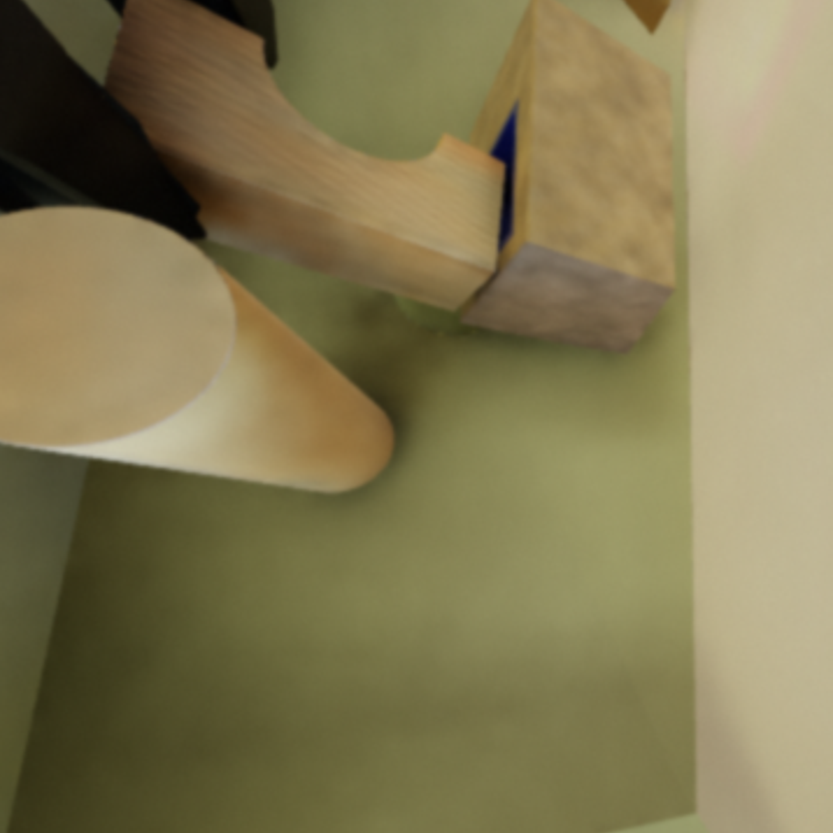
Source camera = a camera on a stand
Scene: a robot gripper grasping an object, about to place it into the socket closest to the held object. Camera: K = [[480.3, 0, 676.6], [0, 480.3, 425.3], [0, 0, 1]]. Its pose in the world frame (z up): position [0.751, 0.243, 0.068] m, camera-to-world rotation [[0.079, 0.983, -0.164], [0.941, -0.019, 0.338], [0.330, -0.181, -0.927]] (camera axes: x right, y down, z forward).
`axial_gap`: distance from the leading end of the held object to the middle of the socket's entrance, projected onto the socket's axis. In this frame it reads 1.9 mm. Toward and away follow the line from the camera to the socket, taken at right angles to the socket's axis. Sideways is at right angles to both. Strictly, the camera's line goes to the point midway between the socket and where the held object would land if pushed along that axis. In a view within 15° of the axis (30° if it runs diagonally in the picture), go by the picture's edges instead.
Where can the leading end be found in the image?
(478, 242)
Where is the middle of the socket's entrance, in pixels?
(492, 201)
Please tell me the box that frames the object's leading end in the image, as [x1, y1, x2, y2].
[454, 163, 506, 312]
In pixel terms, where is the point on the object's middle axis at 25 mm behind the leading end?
(366, 198)
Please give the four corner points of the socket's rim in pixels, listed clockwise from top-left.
(515, 108), (510, 230), (472, 281), (478, 179)
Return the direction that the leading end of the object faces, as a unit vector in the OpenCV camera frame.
[0.74, 0.14, 0.66]
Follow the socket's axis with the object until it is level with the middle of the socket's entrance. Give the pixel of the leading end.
(486, 244)
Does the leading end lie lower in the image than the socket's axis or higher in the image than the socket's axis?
Lower
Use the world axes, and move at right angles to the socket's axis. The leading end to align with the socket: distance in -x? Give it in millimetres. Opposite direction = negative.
10.0
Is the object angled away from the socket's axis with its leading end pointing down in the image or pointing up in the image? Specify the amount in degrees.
5° down
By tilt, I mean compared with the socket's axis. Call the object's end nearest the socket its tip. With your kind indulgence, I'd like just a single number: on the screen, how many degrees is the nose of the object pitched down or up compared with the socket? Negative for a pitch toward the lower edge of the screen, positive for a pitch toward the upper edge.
-5°
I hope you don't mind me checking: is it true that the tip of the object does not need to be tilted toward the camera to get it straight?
No
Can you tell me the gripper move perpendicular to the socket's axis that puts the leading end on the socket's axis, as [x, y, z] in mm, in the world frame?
[-10.0, 1.7, 3.7]
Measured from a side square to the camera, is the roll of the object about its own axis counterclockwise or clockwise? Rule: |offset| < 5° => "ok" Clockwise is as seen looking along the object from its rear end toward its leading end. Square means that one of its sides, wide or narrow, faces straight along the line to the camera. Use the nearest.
Counterclockwise
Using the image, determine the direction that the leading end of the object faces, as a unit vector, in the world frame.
[0.09, 0.92, -0.39]
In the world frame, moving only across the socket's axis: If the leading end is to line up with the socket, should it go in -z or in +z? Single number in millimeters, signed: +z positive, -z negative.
3.7
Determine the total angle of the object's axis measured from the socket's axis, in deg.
5
